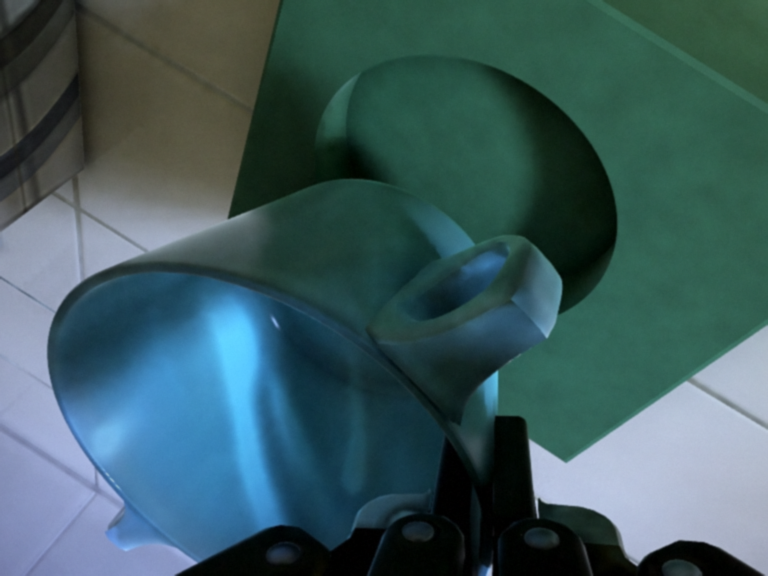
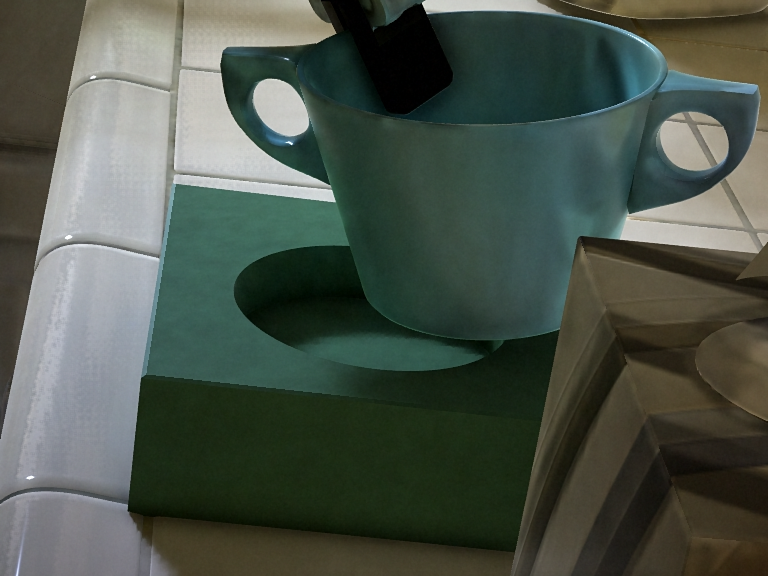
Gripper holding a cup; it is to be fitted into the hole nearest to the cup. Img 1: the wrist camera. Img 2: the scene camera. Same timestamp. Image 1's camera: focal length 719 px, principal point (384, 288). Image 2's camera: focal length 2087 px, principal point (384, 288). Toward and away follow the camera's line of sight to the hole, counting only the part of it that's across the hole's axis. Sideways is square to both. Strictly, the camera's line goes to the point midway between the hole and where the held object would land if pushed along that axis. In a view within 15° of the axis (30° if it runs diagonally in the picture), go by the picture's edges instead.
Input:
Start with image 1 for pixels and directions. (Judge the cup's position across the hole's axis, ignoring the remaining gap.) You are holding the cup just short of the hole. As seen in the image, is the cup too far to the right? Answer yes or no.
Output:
No

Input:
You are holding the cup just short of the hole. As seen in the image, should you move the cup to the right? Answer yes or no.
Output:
Yes

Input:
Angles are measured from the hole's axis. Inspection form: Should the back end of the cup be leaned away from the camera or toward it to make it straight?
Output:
The back end should be leaned 9.1° away from the camera.

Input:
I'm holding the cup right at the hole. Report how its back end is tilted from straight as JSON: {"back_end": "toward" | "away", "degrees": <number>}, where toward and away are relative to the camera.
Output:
{"back_end": "toward", "degrees": 9.1}

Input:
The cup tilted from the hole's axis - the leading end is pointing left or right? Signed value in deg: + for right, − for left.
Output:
-1.0

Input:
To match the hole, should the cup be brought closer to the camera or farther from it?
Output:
Closer

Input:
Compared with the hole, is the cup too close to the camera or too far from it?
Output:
Too far
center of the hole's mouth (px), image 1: (453, 206)
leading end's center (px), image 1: (377, 288)
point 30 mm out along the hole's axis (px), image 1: (399, 285)
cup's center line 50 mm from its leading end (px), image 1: (289, 419)
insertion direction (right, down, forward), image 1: [0.45, -0.64, 0.63]
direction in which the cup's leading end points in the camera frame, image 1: [0.37, -0.56, 0.74]
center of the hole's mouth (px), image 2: (371, 304)
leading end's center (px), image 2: (483, 291)
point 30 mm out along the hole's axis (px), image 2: (386, 206)
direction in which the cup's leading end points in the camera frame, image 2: [0.02, 0.91, 0.41]
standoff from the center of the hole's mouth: 10 mm
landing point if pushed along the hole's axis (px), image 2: (477, 325)
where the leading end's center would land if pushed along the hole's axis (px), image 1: (394, 263)

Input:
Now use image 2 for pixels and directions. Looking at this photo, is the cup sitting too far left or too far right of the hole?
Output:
It's sitting too far right.
